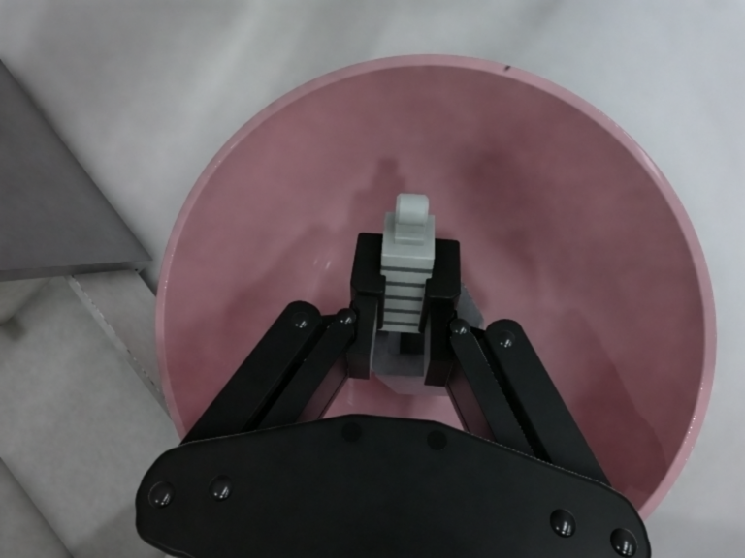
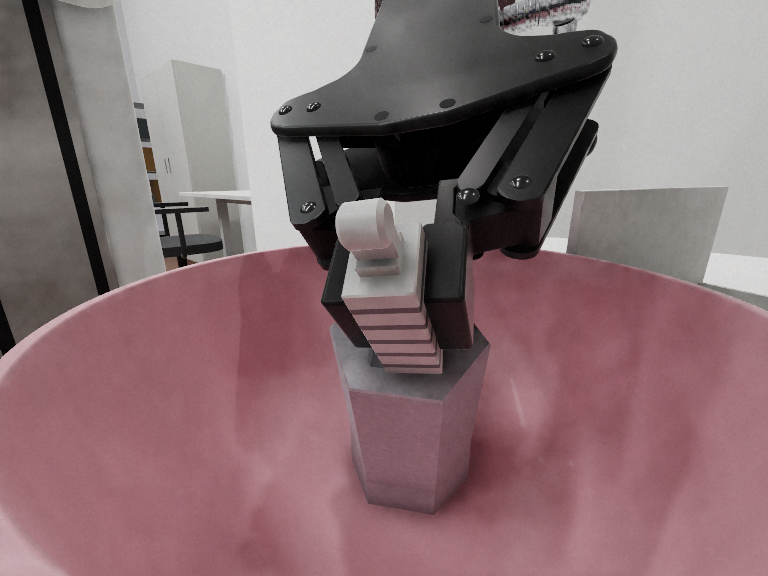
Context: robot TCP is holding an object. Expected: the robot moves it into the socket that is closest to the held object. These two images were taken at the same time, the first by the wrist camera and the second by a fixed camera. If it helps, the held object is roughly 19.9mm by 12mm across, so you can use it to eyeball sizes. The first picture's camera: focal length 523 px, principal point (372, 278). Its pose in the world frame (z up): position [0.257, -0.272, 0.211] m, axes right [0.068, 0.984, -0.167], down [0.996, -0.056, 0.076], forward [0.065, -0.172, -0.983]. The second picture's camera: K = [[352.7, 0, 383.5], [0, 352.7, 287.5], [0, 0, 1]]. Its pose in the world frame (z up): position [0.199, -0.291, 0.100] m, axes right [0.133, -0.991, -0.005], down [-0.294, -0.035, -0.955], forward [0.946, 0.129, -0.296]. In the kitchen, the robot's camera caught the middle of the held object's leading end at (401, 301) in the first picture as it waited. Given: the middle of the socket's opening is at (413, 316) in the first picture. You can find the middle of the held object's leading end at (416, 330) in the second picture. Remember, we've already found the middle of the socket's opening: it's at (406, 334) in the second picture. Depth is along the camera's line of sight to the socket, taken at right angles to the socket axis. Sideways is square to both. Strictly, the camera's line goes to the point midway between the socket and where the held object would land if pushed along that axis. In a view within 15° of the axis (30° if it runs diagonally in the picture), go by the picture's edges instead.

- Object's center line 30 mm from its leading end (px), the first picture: (409, 228)
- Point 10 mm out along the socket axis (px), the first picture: (409, 307)
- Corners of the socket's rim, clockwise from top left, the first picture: (391, 280), (438, 280), (435, 355), (387, 353)
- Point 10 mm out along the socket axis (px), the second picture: (405, 303)
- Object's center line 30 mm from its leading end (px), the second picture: (378, 250)
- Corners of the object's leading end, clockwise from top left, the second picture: (395, 293), (444, 291), (442, 374), (386, 373)
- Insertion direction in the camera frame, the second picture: [0.06, 0.77, 0.64]
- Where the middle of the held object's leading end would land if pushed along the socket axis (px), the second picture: (416, 344)
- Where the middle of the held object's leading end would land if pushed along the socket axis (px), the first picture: (403, 306)
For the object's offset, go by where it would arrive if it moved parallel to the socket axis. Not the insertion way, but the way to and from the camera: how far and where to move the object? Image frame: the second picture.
3 mm farther from the camera
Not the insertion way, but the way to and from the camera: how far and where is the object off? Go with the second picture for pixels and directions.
3 mm too close to the camera
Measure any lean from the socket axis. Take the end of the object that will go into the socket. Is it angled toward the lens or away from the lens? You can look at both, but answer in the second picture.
Away from the lens
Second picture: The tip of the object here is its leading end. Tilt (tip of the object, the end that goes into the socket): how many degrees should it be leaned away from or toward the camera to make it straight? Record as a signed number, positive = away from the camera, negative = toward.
-18.3°
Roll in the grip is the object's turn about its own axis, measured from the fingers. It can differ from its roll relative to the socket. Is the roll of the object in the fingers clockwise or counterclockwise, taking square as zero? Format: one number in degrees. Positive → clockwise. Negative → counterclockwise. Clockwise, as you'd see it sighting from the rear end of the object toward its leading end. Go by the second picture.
-1.0
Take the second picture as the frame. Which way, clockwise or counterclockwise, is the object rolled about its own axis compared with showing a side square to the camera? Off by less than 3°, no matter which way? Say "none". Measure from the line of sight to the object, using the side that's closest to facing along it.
Clockwise
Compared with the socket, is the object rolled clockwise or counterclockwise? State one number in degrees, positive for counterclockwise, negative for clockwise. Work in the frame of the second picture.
+1.3
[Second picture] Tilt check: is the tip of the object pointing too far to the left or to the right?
right
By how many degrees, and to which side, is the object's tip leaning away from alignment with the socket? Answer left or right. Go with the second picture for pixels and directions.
12.1 degrees, right
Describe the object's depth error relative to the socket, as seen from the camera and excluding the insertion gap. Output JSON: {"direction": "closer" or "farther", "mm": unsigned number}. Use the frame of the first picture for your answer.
{"direction": "farther", "mm": 4}
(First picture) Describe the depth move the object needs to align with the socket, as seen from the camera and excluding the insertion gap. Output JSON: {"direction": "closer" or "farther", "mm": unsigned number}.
{"direction": "closer", "mm": 4}
